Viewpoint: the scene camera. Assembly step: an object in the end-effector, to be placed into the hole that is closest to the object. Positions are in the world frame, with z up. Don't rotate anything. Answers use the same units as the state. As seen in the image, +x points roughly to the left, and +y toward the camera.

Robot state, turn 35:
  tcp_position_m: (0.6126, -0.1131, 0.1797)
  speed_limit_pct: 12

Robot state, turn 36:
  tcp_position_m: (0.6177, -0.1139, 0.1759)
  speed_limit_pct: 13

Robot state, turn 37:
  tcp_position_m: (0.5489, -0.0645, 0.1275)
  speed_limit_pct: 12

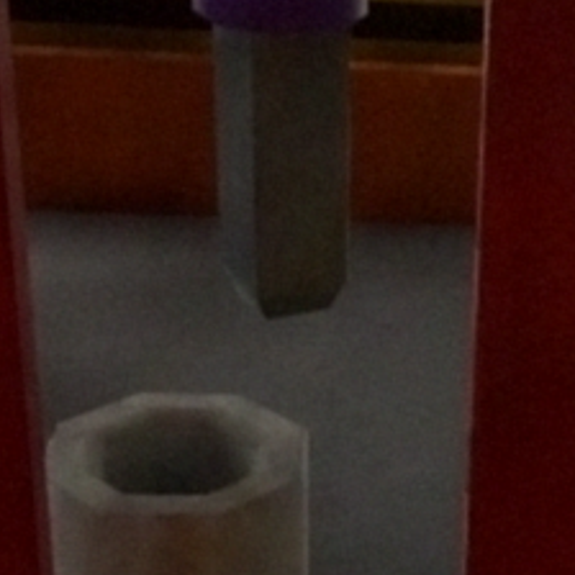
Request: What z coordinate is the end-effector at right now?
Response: 0.1275

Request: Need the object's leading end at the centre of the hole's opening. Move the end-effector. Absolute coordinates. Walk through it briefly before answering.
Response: Now at (0.5489, -0.0645, 0.1275)
Move by (0.0095, -0.0037, -0.0155)
x: 0.5489 + 0.0095 = 0.5584
y: -0.0645 - 0.0037 = -0.0682
z: 0.1275 - 0.0155 = 0.1120
So: (0.5584, -0.0682, 0.1120)

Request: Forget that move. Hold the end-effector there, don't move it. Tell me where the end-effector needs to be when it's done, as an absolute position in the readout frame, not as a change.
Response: (0.5489, -0.0645, 0.1275)
